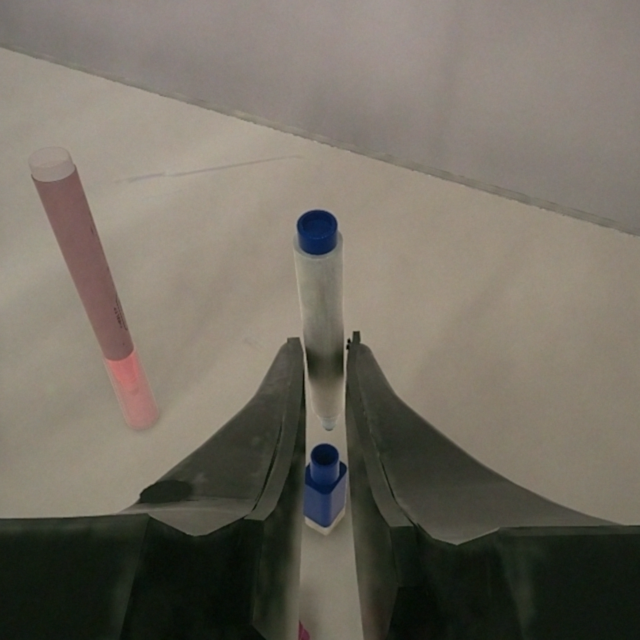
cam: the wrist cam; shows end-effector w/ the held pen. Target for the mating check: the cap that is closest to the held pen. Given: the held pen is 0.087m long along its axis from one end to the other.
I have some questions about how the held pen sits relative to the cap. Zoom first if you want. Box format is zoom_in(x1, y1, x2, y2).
zoom_in(240, 340, 380, 480)
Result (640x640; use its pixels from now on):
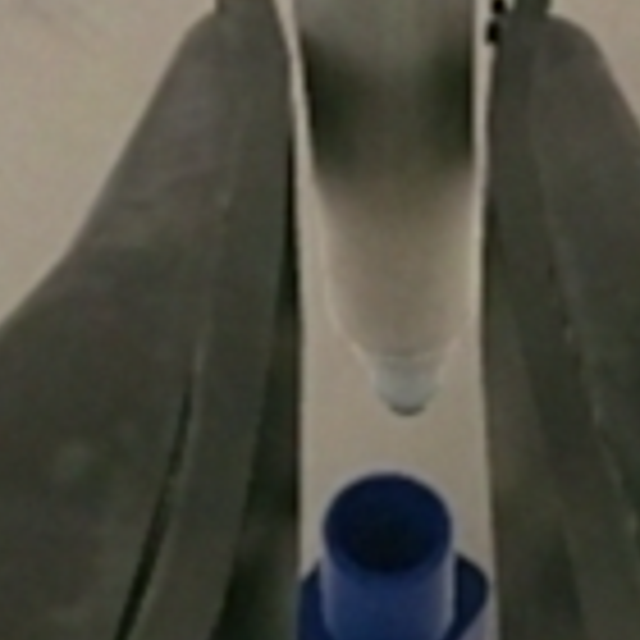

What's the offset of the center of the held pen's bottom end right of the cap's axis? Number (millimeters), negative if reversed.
+1

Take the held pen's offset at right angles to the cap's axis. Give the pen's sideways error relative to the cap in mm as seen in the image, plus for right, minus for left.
+1 mm

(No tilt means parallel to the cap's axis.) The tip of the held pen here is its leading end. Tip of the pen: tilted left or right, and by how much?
Right by 2°

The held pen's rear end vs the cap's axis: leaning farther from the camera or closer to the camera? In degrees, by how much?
closer, 10 degrees

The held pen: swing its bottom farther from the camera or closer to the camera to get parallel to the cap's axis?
closer

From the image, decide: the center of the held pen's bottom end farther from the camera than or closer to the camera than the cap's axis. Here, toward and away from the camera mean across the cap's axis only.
farther

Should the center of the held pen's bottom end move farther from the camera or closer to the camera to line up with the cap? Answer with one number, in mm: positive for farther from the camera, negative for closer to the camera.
-3

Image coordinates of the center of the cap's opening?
(387, 526)

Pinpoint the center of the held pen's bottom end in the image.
(408, 400)

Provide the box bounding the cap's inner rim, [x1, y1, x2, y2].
[333, 479, 442, 573]

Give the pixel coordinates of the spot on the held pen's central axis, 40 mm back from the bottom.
(389, 82)

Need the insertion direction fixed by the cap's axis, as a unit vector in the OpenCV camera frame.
[0.01, 0.71, 0.70]

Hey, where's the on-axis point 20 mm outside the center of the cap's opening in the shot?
(387, 349)

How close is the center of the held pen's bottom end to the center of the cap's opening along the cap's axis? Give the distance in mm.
10 mm

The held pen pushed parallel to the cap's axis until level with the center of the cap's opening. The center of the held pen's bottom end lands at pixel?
(407, 488)

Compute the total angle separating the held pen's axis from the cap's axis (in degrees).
10 degrees
